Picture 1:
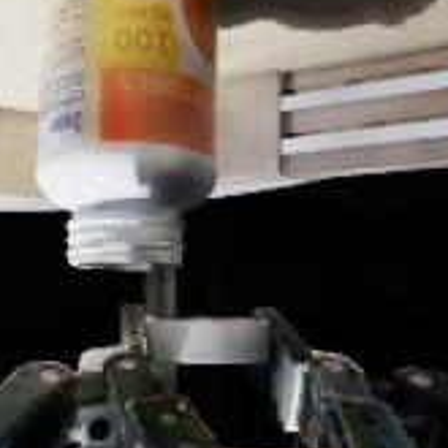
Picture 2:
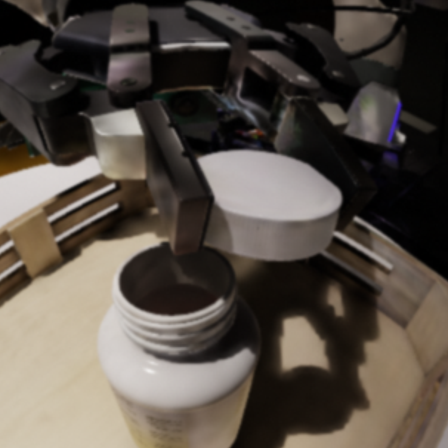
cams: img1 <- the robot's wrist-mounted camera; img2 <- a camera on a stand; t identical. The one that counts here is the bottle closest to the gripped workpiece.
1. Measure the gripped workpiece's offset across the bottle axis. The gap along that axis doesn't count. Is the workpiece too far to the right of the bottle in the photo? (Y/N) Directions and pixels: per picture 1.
Y
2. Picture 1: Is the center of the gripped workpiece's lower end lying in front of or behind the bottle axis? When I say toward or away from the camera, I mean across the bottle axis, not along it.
behind
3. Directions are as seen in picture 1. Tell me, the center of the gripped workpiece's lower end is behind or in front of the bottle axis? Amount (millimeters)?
behind, 3 mm
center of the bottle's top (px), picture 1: (125, 265)
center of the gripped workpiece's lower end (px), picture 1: (202, 318)
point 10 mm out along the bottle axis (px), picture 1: (125, 297)
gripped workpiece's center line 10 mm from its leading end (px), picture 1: (201, 351)
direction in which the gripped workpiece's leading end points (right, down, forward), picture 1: [0.02, -1.00, 0.07]
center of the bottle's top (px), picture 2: (174, 275)
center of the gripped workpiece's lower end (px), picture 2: (259, 215)
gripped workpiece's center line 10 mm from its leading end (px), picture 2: (262, 182)
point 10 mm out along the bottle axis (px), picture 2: (171, 247)
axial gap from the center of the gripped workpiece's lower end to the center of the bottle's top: 16 mm
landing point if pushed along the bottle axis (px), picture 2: (253, 260)
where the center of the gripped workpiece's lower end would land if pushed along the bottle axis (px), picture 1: (202, 267)
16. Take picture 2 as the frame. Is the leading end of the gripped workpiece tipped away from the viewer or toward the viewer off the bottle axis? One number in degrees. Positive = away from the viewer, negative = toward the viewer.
1
